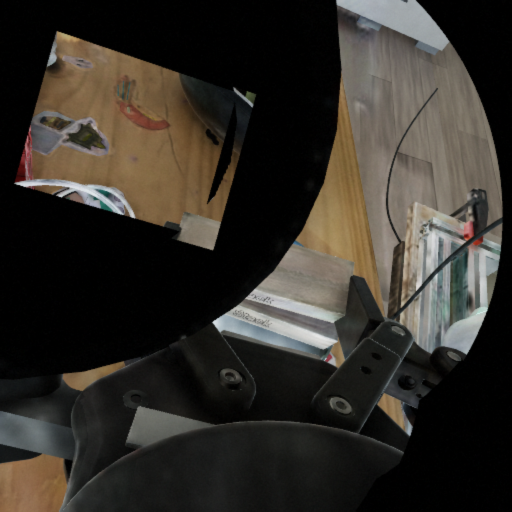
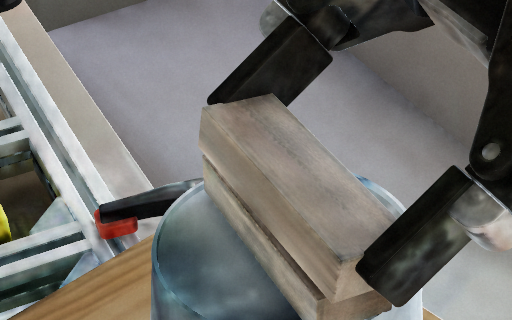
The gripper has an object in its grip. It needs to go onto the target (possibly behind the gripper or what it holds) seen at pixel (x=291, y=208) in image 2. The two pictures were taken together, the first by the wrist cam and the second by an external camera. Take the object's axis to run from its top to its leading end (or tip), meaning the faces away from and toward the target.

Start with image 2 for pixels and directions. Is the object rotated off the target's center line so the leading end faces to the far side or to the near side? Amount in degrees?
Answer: near side, 1°

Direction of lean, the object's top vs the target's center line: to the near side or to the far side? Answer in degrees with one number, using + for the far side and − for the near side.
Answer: +1

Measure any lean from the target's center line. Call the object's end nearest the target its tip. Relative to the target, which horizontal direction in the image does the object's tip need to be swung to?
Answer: Right

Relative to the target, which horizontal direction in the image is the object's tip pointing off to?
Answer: Left

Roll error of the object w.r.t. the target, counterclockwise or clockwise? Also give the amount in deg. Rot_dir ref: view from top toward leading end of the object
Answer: counterclockwise, 4°

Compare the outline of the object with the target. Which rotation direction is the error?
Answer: Counterclockwise

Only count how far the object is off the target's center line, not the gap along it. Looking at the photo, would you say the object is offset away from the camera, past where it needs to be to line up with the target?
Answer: No

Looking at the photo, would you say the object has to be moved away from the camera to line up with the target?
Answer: Yes

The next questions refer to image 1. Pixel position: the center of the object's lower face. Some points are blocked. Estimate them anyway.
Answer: (257,274)

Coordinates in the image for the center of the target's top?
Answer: (266,289)

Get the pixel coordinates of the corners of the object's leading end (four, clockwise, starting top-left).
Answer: (181,225), (341,272), (333,323), (165,276)

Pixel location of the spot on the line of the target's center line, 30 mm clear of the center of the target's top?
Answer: (291,260)

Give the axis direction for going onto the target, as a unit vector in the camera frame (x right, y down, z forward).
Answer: [-0.30, 0.43, 0.85]

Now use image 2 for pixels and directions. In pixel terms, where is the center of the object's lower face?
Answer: (295,209)

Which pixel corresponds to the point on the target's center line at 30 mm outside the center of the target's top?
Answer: (290,125)

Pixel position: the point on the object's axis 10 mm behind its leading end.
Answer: (300,181)

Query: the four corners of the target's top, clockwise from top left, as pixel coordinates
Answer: (199,153), (270,131), (397,272), (316,302)

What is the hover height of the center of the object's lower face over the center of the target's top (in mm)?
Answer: 5.7 mm

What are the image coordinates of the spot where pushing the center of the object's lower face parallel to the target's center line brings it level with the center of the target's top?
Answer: (295,224)

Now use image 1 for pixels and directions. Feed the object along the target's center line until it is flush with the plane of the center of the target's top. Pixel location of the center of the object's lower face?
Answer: (253,279)
